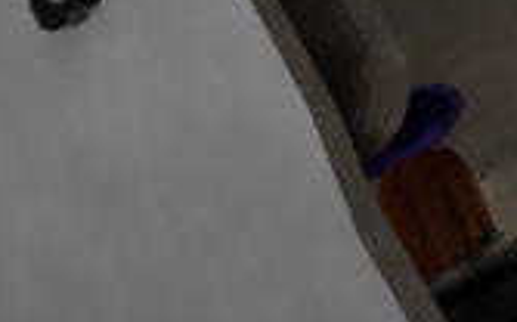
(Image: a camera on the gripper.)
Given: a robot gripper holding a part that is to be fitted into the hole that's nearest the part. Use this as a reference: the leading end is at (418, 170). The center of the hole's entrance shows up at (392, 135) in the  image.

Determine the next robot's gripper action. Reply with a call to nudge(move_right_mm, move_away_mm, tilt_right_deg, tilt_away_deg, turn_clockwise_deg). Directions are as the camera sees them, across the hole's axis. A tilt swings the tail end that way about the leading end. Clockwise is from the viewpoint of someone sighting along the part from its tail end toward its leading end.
nudge(-0.8, -4.3, 7, 0, 0)
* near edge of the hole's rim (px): (376, 107)
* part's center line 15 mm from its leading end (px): (451, 247)
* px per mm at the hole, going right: 5.9
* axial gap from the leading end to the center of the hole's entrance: 6 mm
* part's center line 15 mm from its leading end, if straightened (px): (461, 242)
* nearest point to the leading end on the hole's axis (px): (409, 164)
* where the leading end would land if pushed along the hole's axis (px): (402, 142)
